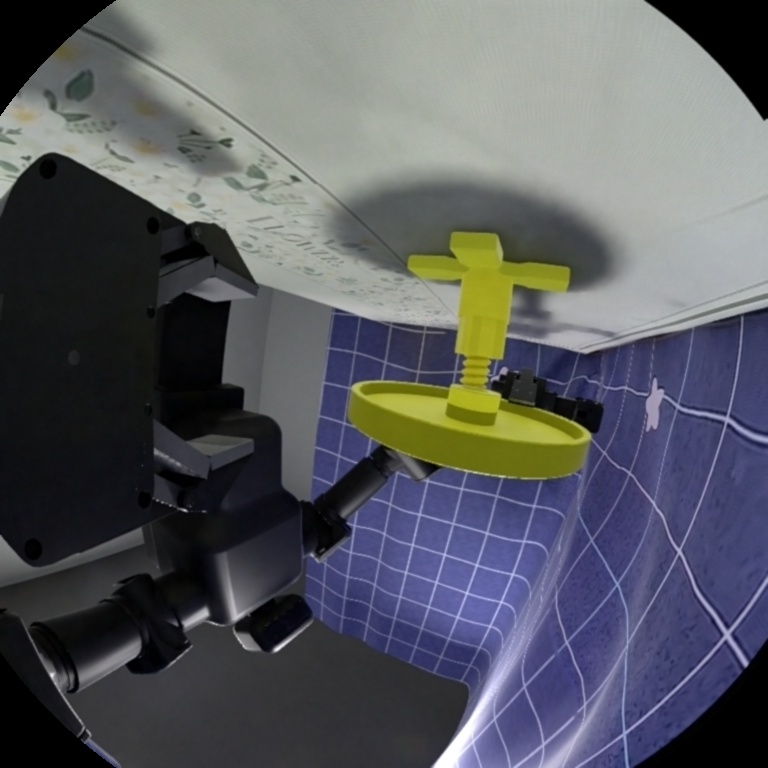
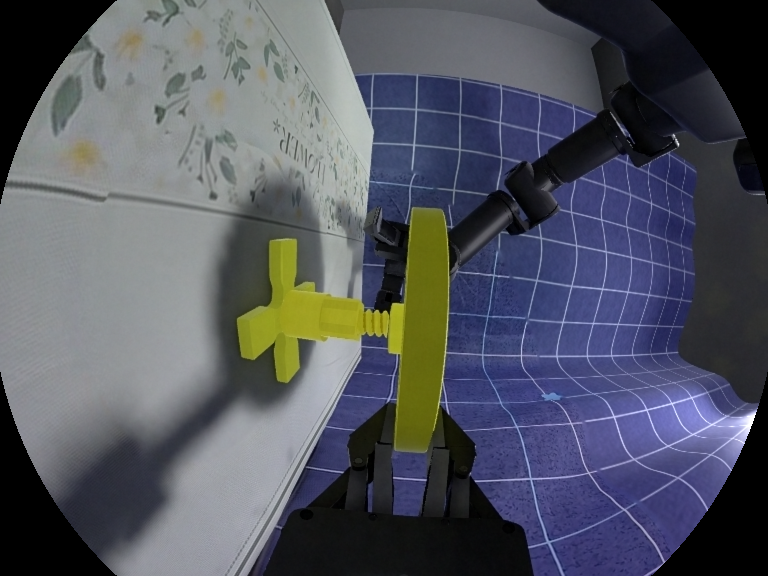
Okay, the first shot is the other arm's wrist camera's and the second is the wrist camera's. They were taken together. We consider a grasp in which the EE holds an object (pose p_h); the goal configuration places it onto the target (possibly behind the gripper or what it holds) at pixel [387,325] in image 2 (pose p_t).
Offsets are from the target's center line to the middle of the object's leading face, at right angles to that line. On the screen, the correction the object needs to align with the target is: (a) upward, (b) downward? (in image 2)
(a) upward
